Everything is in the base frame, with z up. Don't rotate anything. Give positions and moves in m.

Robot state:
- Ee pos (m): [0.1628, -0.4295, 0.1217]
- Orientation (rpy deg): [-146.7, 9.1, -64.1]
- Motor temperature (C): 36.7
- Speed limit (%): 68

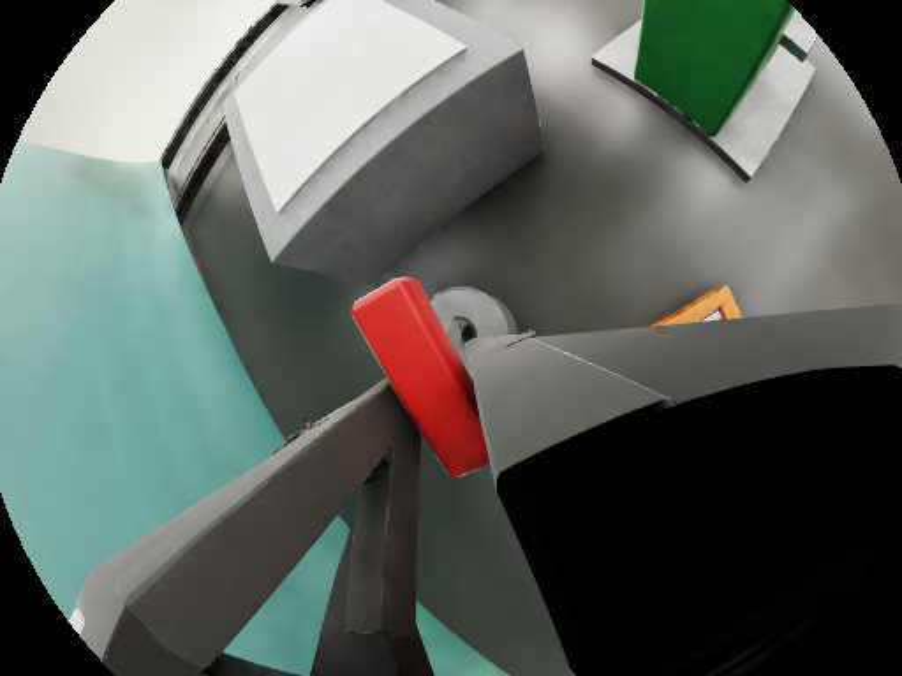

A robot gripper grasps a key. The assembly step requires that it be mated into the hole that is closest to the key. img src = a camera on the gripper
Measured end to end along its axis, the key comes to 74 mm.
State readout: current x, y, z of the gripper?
[0.1628, -0.4295, 0.1217]
